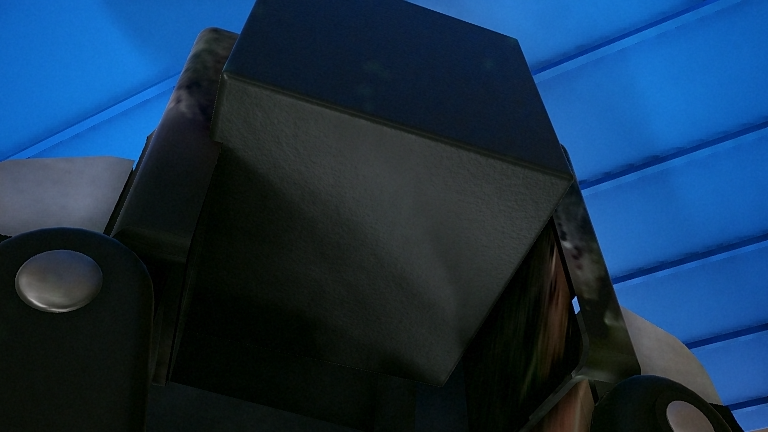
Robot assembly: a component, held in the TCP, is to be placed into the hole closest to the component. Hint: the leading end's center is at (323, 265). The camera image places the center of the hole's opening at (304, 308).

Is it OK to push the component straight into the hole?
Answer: No. Turn the component 3° clockwise, as seen from its rear end. Then guide it straight in.
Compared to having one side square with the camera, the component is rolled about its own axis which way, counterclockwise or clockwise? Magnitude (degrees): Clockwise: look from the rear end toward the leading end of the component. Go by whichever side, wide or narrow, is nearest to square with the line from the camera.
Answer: Counterclockwise, 9°
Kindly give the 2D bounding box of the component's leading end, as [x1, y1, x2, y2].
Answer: [170, 167, 443, 389]
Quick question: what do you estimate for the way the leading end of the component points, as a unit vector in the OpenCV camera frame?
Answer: [-0.32, 0.75, 0.58]
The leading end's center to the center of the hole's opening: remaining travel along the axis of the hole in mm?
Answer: 9.7 mm
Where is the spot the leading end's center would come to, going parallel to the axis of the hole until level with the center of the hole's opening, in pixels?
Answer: (306, 309)
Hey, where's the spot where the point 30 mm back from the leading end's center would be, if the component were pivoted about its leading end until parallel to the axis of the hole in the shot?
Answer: (391, 90)
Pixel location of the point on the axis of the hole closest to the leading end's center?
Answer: (320, 264)
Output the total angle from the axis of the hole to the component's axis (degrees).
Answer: 0°
